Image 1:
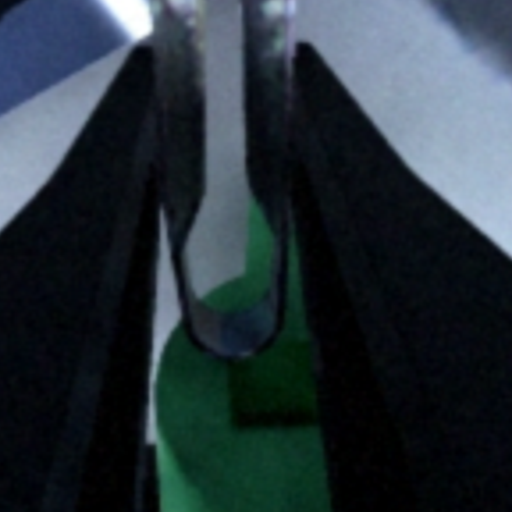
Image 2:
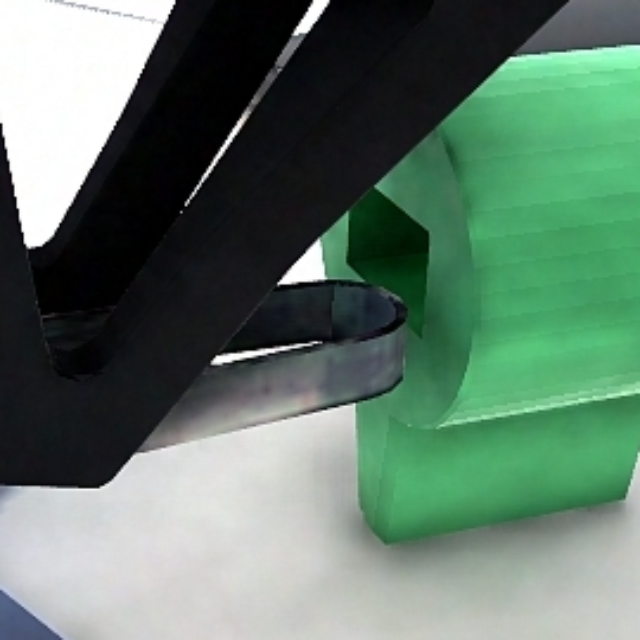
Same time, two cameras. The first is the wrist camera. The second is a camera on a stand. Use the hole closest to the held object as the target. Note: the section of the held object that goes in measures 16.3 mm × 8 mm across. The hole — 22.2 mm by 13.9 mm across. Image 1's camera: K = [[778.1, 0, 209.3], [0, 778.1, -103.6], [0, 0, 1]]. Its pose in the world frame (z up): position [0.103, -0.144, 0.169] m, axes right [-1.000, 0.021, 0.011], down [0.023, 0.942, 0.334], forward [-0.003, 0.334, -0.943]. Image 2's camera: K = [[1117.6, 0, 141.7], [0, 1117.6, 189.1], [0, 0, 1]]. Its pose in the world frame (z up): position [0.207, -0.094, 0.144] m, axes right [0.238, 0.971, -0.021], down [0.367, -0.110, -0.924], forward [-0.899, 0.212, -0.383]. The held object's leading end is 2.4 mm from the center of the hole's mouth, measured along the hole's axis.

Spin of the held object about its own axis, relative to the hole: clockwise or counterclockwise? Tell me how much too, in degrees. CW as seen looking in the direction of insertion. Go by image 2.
0°
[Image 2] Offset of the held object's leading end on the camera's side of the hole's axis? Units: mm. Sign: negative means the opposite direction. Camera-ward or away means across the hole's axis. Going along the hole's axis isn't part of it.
6.1
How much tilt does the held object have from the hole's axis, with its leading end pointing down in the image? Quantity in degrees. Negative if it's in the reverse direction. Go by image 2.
0
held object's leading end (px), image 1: (233, 340)
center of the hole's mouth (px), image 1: (301, 381)
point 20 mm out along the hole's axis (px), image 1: (304, 278)
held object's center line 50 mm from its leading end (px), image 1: (227, 62)
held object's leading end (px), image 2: (400, 327)
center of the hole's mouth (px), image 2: (384, 249)
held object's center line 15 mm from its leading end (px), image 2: (281, 346)
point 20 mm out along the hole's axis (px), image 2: (232, 269)
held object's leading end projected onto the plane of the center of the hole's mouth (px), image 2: (418, 325)
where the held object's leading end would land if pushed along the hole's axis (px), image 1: (233, 351)
